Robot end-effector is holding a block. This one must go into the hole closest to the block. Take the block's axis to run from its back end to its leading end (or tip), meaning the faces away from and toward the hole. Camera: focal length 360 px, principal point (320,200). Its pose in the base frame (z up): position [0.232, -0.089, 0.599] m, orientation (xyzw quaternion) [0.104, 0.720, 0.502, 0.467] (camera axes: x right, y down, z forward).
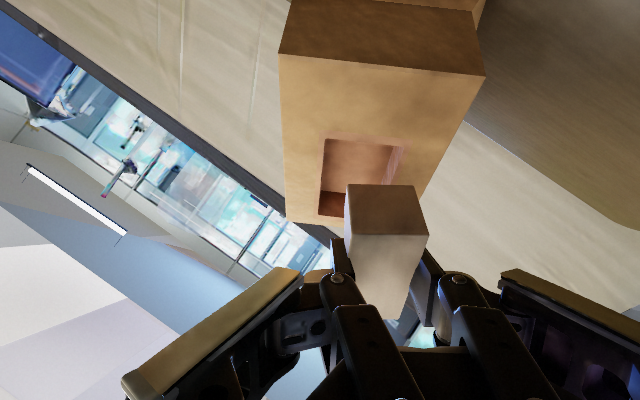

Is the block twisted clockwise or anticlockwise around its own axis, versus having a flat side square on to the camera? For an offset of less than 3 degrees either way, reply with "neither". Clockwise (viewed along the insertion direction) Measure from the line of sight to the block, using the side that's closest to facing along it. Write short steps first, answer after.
Across its leading end, its midline runs from (340,231) to (400,232)
Square to the camera, that would run from (341,236) to (401,227)
So it's rolled about 14° clockwise
Answer: clockwise
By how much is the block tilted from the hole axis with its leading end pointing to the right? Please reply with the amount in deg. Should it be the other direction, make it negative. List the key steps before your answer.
Leading end at (370,232)
20 mm back along its center line: (376,265)
If it were straight, that would be at (369,271)
The difference has a component of 5.8 px to the right
At about 2.25 px/mm, that's 5.8 / 2.25 = 2.6 mm
Its back end leans asin(2.6 / 20) = 7° that way, so its leading end points to the left
Answer: -7
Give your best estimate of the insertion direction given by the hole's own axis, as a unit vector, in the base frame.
[0.63, 0.00, -0.78]
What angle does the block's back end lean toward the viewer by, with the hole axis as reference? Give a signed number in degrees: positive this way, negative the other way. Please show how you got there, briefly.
Leading end at (370,232)
20 mm back along its center line: (376,265)
If it were straight, that would be at (369,271)
The difference has a component of 4.3 px toward the viewer
At about 0.86 px/mm, that's 4.3 / 0.86 = 5.0 mm
Its back end leans asin(5.0 / 20) = 14° that way, so its leading end points away from the viewer
Answer: +14
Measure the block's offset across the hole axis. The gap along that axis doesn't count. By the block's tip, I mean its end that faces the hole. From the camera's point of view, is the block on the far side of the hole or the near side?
The far side
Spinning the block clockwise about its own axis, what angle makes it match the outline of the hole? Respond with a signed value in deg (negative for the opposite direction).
+1
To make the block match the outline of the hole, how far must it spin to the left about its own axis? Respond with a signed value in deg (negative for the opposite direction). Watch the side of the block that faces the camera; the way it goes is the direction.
-1
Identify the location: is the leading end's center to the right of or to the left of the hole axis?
right
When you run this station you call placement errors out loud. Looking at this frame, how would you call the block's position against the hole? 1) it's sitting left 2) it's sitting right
2
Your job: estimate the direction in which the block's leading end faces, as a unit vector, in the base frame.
[0.80, 0.14, -0.59]
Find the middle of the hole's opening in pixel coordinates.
(354,186)
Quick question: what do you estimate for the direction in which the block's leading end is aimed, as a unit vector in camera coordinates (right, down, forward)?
[-0.01, -0.67, 0.74]
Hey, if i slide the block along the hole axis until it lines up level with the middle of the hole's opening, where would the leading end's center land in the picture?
(372,194)
